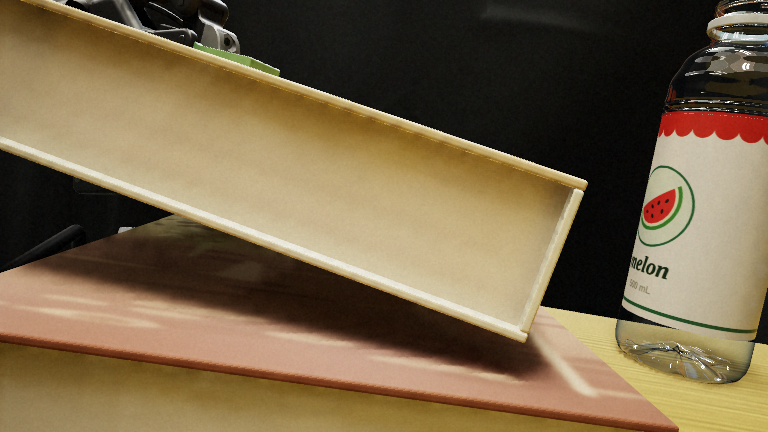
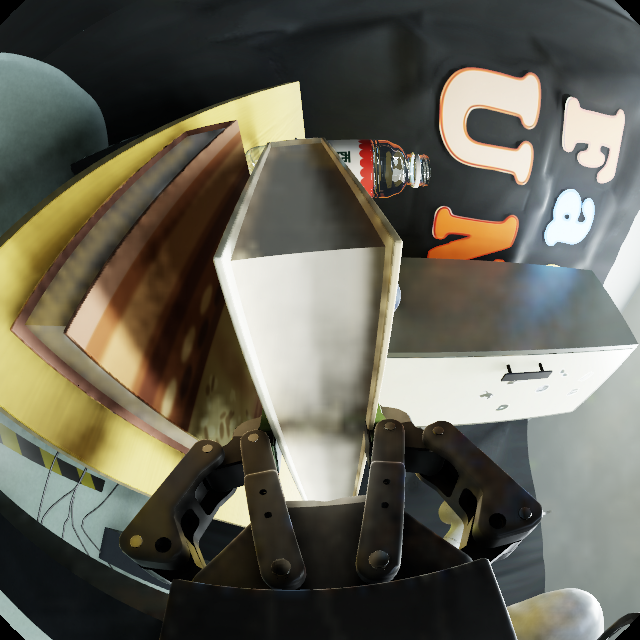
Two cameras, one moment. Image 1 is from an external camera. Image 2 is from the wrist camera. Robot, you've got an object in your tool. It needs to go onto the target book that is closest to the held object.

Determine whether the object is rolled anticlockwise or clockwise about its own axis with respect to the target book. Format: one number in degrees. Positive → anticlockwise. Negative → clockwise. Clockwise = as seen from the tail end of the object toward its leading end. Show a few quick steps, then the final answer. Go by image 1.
Across its leading end, its midline runs from (160, 135) to (495, 254)
Matched to the target book, that would run from (145, 134) to (490, 247)
So it's rolled about 10° clockwise
Answer: -10
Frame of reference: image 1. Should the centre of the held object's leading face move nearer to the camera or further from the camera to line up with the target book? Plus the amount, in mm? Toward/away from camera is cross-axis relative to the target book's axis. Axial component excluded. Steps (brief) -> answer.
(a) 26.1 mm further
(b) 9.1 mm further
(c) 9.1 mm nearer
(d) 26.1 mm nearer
Image 1: leading end at (322, 192), target book at (331, 253)
Image 2: leading end at (284, 349), target book at (254, 345)
Let g be the gap along the axis, d the offset away from image 1's camera, and s the offset to the right in image 1
s ≈ -8.0 mm
In image 1 it looks 27.2 mm out along the axis: 0.98 g + 0.19 d = 27.2
In image 2 it looks 2.4 mm across the axis (down is positive): -0.5 d - 0.87 s = 2.4
Solving: g = 26.0 mm, d = 9.1 mm
Answer: c
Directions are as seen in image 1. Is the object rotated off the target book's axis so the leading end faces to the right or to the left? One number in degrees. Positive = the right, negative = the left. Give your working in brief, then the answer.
Leading end at (322, 192)
30 mm back along its center line: (342, 130)
If it were straight, that would be at (332, 128)
The difference has a component of 10.5 px to the right
At about 2.21 px/mm, that's 10.5 / 2.21 = 4.8 mm
Its tail end leans asin(4.8 / 30) = 9° that way, so its leading end points to the left
Answer: -9
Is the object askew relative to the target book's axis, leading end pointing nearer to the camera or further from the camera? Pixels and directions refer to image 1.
Further
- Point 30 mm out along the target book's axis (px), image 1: (341, 188)
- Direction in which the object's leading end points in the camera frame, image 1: [-0.32, 0.94, 0.15]
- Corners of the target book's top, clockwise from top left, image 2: (237, 118), (295, 346), (278, 486), (64, 333)
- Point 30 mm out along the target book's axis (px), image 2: (294, 346)
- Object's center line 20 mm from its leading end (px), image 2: (314, 346)
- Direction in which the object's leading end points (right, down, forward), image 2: [-0.99, 0.10, -0.03]
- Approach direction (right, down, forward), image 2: [-0.99, 0.00, 0.11]
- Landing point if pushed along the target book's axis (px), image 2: (248, 348)
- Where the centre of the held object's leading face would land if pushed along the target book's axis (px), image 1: (314, 247)
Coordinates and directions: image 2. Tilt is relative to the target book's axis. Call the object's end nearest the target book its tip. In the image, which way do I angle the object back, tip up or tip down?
Tip up
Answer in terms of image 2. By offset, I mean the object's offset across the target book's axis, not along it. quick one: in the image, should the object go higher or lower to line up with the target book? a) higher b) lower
a
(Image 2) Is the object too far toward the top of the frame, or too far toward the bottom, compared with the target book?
Too far toward the bottom
